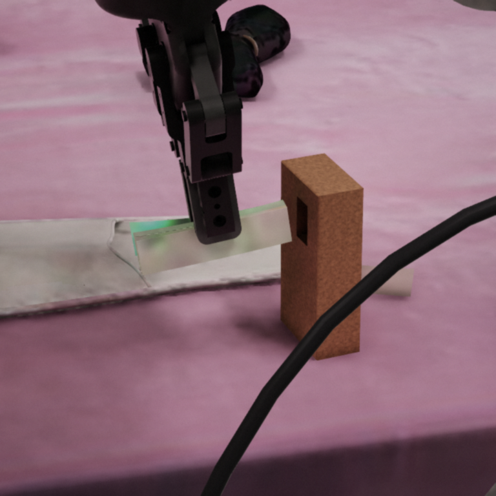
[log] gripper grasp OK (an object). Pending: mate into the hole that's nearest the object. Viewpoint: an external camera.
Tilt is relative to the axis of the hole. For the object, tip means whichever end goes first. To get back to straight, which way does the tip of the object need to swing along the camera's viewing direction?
Away from the camera
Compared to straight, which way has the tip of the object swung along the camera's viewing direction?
Toward the camera
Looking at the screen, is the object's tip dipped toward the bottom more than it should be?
No
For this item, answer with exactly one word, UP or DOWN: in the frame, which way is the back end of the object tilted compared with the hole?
DOWN
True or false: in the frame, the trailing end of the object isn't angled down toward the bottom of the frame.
False
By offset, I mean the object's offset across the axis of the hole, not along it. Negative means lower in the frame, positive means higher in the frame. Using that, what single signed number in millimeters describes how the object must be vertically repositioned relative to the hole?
-1.7 mm
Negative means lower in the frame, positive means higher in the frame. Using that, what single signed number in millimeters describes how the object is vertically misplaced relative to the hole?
+1.7 mm
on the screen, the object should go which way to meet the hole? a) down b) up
a
